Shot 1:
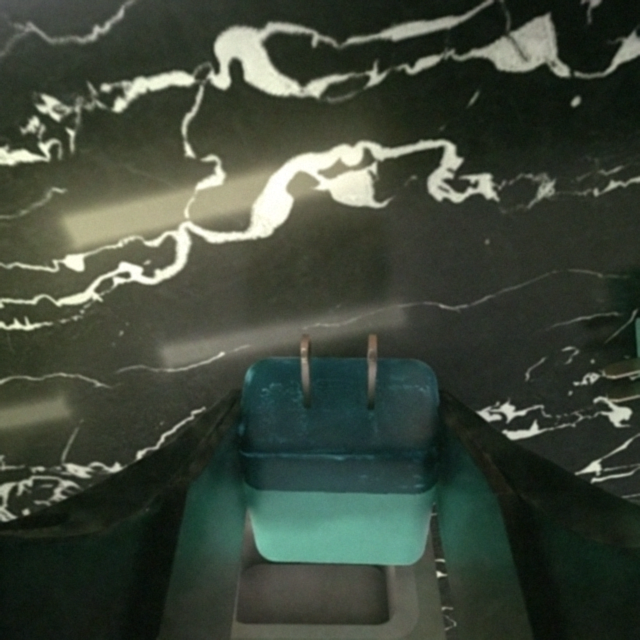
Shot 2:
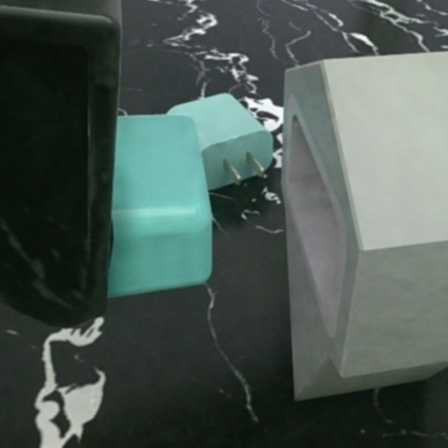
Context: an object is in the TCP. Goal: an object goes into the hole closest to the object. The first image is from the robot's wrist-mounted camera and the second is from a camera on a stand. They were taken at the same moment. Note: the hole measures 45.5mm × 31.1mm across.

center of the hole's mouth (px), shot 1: (312, 568)
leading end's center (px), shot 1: (340, 520)
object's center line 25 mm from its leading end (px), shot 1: (340, 459)
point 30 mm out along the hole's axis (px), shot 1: (311, 502)
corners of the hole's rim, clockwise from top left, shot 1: (236, 519), (390, 520), (400, 625), (223, 623)
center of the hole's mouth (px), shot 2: (309, 207)
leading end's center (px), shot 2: (203, 194)
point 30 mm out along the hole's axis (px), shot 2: (185, 220)
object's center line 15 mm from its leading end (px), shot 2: (140, 199)
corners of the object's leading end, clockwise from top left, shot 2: (194, 108), (213, 212), (213, 288), (196, 180)
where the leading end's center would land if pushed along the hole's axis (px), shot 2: (303, 183)
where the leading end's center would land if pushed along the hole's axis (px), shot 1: (338, 574)

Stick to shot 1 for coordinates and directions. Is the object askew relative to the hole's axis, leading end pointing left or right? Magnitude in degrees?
1.7° right

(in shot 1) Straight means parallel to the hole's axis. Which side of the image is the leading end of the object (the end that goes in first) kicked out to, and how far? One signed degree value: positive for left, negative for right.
-1.7°

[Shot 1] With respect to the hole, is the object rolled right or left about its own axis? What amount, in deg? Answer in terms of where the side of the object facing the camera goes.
2.4° left

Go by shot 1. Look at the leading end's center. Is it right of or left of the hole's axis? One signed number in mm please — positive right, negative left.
7

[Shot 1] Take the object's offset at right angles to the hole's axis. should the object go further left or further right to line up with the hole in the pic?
further left

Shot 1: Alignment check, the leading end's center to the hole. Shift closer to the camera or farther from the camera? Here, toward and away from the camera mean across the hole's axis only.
farther

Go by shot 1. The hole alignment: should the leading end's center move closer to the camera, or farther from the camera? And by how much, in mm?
1 mm farther

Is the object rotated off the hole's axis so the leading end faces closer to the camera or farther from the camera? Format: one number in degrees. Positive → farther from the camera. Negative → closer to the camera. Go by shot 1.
2.7
